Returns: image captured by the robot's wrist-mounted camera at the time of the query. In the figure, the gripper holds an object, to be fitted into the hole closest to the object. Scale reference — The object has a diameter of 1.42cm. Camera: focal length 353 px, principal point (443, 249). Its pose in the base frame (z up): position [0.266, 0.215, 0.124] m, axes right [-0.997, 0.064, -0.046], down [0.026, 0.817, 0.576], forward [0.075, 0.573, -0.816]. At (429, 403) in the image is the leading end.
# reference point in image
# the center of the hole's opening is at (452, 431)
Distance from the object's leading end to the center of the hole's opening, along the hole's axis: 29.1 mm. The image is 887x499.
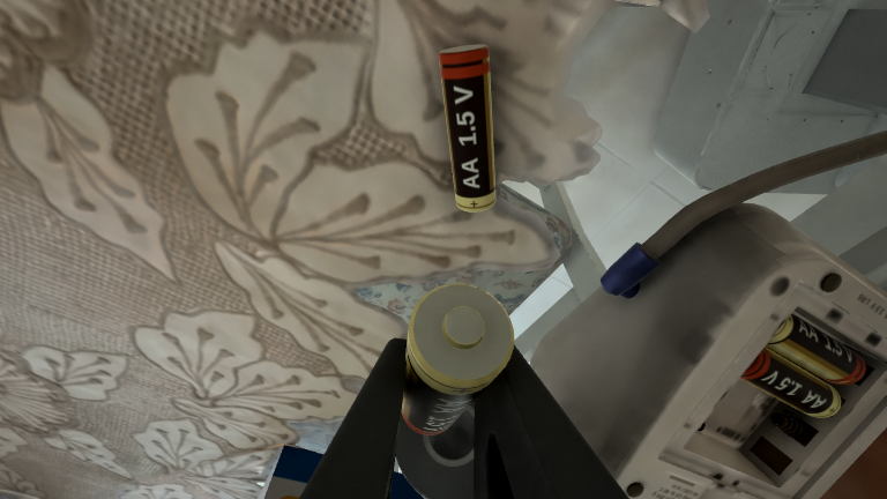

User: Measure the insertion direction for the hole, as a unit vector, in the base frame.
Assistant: [0.05, 0.96, -0.28]
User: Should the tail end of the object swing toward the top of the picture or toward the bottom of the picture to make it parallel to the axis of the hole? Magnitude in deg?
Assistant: Up, 4.1°
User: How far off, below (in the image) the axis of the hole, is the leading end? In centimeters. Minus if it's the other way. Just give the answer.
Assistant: -0.04
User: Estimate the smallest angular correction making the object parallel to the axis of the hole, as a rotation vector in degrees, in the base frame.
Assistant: [4, 2, 8]
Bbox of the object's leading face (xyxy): [400, 373, 458, 435]
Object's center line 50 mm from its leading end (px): (464, 324)
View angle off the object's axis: 11.8°
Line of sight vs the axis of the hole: 11.2°
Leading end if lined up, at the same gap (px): (451, 405)
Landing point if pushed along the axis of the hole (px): (435, 429)
